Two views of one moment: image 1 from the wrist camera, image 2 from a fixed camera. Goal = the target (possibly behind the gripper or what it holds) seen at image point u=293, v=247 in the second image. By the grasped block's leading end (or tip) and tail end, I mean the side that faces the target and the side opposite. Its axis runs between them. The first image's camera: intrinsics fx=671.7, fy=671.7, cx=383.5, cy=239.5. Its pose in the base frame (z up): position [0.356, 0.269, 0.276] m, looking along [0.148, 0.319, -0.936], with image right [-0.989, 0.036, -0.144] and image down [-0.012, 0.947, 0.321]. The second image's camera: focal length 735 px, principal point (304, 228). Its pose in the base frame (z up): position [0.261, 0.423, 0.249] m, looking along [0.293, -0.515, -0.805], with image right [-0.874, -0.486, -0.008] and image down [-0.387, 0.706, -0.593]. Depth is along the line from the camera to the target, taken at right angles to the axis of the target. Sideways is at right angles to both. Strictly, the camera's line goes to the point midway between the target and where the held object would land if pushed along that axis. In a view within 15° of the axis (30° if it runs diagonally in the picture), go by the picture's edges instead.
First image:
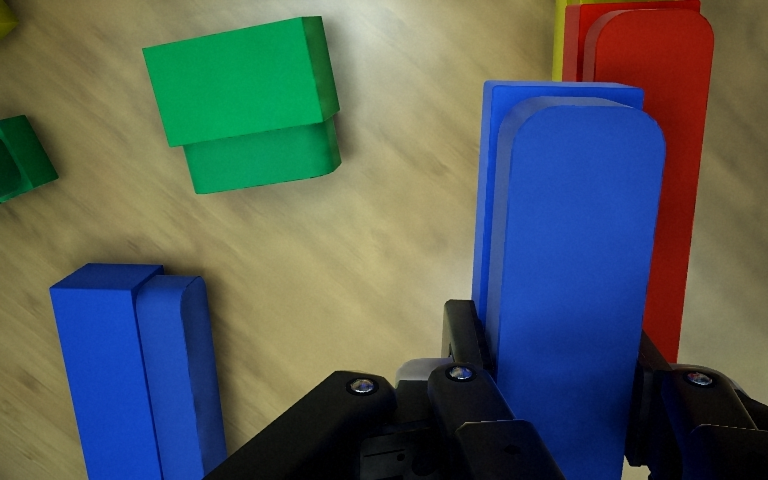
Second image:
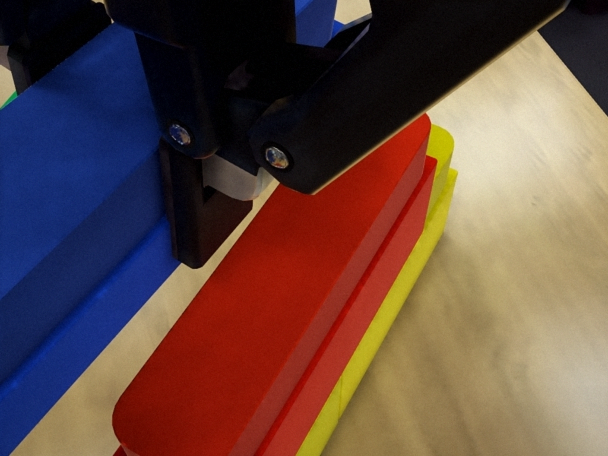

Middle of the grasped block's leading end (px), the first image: (529, 331)
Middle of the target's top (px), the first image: (636, 249)
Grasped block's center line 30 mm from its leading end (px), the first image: (552, 389)
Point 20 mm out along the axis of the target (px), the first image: (653, 276)
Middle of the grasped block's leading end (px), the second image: (148, 206)
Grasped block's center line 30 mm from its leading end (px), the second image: (137, 115)
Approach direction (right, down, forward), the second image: [0.01, 0.59, 0.81]
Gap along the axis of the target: 18.1 mm
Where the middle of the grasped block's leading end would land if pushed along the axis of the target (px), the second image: (161, 250)
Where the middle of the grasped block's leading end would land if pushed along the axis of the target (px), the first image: (526, 303)

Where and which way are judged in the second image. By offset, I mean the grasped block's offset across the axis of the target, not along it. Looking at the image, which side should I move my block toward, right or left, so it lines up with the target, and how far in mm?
Right, 32.8 mm

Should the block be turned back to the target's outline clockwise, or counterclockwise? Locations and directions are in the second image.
counterclockwise

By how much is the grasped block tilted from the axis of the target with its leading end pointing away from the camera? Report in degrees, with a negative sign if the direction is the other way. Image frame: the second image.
2

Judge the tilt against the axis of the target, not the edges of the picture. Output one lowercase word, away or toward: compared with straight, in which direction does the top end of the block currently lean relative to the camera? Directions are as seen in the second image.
toward

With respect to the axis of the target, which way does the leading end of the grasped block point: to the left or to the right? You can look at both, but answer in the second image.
Left

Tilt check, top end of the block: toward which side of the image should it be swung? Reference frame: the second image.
Left

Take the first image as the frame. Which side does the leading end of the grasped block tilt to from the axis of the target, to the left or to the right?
Left
